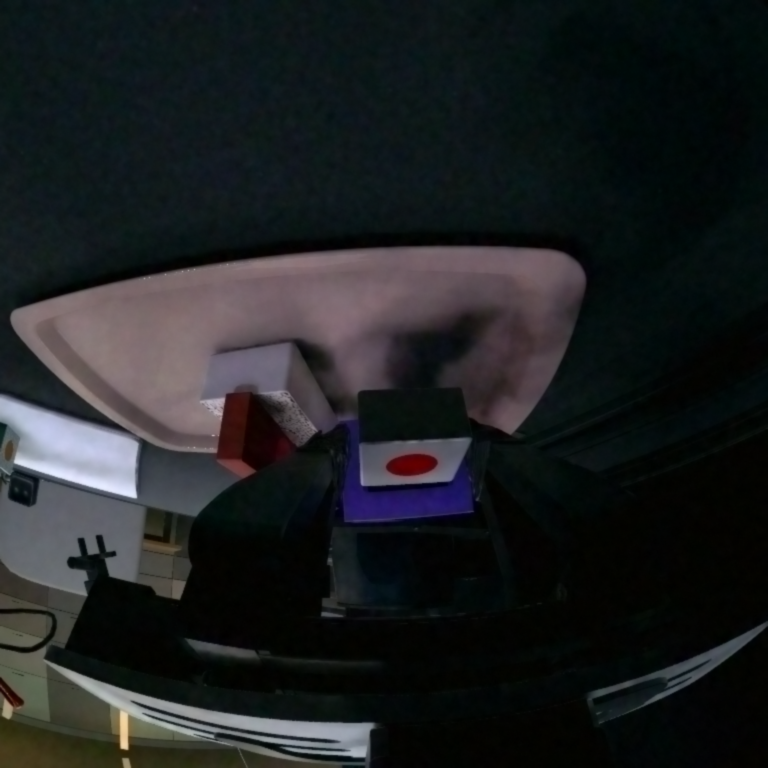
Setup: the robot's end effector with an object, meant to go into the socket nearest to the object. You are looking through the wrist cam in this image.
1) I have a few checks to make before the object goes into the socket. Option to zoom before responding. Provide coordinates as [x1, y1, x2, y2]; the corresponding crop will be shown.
[320, 340, 510, 530]
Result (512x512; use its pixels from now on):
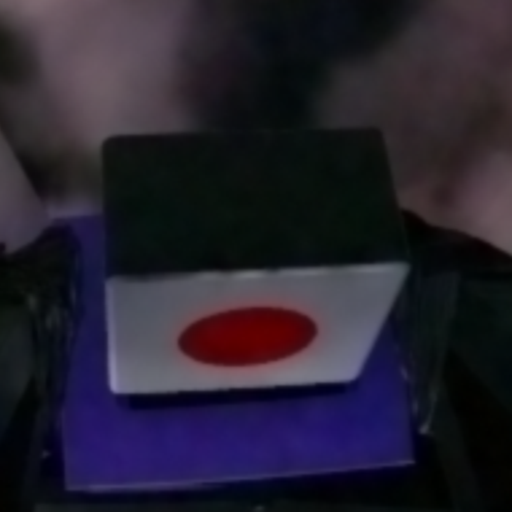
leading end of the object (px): [230, 329]
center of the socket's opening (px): [232, 334]
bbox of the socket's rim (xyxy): [107, 256, 359, 411]
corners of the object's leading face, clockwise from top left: [106, 276], [340, 265], [358, 382], [110, 396]
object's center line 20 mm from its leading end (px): [238, 264]
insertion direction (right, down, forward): [0.06, 0.29, 0.96]
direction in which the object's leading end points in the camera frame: [-0.01, 0.61, 0.79]
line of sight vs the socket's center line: 5°
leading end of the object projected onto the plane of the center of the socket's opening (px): [230, 332]
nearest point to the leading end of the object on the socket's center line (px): [232, 331]
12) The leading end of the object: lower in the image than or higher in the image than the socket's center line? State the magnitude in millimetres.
0.4 mm higher
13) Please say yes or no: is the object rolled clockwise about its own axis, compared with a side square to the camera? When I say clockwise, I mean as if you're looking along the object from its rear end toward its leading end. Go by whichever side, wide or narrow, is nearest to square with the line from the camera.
no
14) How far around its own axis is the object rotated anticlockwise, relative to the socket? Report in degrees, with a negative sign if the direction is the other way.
0
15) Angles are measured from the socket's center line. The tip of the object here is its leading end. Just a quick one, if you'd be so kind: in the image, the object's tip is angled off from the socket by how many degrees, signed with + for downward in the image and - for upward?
+21°
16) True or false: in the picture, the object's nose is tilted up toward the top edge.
False
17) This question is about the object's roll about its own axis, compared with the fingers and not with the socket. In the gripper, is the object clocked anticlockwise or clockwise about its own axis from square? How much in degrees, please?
3° anticlockwise
